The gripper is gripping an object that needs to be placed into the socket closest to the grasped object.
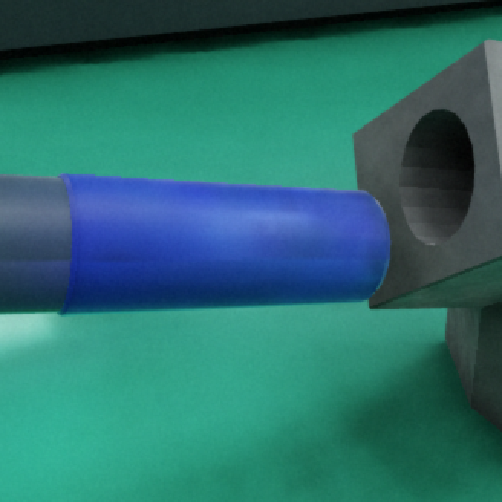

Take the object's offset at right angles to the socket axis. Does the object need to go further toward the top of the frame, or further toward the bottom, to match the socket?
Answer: Further toward the top
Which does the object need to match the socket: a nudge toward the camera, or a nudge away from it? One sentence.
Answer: It needs a nudge toward the camera.
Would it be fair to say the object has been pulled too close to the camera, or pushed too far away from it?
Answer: pushed
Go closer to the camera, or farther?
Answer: Closer.
